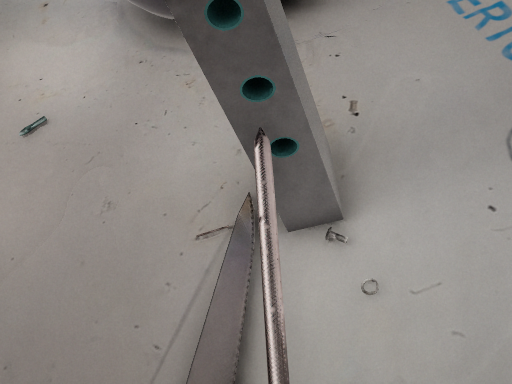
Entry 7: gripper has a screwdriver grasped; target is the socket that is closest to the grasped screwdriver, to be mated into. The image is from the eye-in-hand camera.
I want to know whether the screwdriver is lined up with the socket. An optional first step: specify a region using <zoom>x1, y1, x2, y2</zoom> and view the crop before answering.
<zoom>150, 30, 330, 210</zoom>
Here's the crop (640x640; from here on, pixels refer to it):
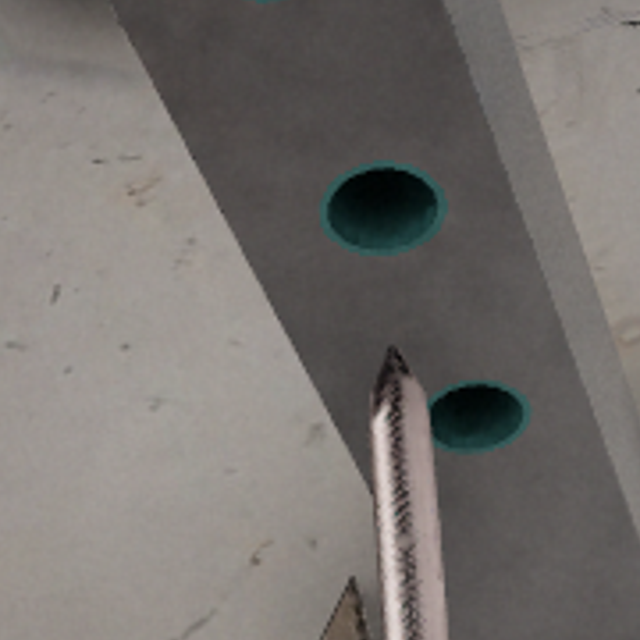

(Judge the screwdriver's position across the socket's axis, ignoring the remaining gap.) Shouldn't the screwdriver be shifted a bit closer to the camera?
Yes

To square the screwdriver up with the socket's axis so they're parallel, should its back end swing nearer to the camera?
Yes

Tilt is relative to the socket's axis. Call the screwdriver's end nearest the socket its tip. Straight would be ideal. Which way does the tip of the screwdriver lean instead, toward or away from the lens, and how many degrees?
Toward the lens, 13°

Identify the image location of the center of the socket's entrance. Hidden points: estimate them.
(382, 210)

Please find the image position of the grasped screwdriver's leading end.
(393, 349)

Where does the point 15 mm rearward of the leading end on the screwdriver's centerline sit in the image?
(405, 525)

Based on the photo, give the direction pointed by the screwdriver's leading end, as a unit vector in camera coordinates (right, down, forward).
[-0.05, -0.90, 0.43]

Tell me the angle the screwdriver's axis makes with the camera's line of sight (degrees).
57°

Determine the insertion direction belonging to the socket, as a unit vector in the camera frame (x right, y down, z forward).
[-0.05, -0.78, 0.63]

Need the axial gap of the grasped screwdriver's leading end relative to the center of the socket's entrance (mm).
13.6 mm

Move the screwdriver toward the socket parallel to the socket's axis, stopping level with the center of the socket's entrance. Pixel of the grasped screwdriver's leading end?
(384, 231)

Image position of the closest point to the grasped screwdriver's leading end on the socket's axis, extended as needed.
(391, 328)

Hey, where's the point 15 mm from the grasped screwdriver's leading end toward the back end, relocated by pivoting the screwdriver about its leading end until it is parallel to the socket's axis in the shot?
(404, 498)

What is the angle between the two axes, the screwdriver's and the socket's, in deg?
13°
